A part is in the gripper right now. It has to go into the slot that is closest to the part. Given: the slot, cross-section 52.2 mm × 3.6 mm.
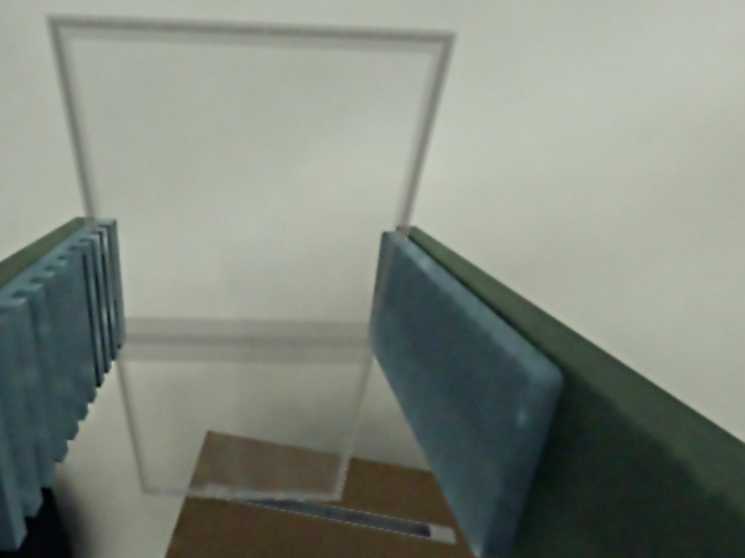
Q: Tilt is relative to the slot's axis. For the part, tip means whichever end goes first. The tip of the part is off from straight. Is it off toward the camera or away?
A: away
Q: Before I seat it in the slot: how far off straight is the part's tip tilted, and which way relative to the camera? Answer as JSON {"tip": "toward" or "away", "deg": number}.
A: {"tip": "away", "deg": 2}
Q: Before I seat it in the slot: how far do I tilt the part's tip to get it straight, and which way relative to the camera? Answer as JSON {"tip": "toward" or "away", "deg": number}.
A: {"tip": "toward", "deg": 2}
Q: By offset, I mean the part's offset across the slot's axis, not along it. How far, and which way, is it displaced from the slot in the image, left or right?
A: 22.0 mm left
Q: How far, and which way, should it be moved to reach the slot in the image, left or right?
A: 22.0 mm right
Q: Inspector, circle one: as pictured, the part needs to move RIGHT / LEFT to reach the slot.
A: Right
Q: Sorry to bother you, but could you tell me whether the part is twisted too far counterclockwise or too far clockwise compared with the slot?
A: Counterclockwise
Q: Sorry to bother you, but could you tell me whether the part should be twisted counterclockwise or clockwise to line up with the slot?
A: Clockwise
